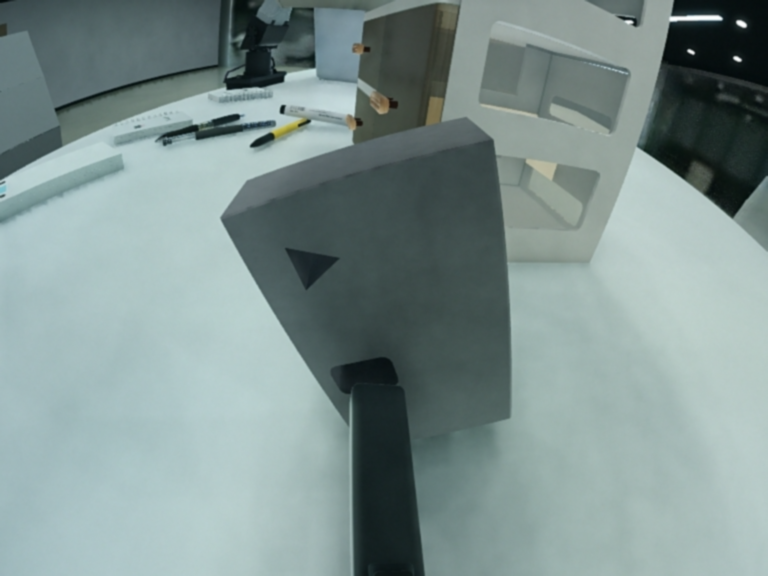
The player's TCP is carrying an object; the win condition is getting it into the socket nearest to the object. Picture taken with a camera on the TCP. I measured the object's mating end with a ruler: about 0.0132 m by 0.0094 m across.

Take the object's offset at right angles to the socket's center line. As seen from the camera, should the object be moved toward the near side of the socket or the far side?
near

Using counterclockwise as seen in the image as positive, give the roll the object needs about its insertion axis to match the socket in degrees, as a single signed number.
23

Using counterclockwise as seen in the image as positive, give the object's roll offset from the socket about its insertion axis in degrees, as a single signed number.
-23

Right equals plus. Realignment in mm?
-2.9 mm

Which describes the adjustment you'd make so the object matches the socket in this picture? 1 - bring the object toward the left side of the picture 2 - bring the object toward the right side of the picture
1
